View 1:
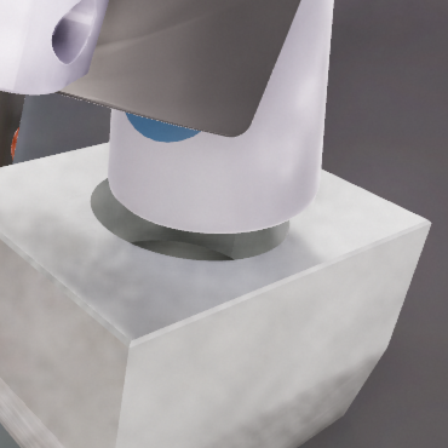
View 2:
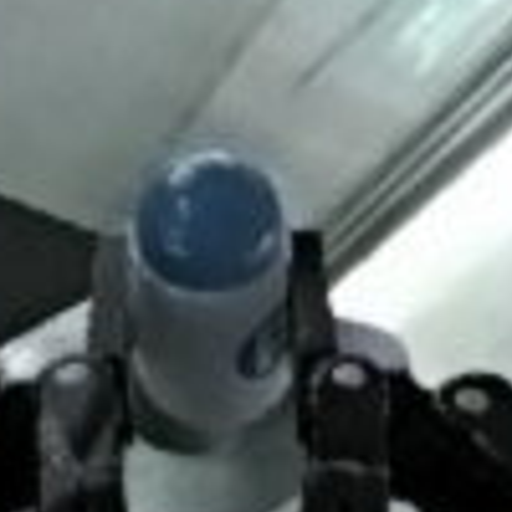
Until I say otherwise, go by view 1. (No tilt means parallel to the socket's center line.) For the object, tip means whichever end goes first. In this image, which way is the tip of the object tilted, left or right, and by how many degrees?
Right, 6 degrees
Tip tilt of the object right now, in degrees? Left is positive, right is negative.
-6°
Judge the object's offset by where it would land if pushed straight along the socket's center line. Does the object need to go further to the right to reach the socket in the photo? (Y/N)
N
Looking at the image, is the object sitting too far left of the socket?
No
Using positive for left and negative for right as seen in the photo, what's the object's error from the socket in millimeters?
-3.1 mm
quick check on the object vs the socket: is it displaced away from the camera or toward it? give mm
toward the camera, 4.4 mm
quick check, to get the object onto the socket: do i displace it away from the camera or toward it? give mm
away from the camera, 4.4 mm
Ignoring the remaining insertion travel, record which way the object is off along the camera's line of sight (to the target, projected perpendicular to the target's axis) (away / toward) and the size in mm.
Toward, 4.4 mm
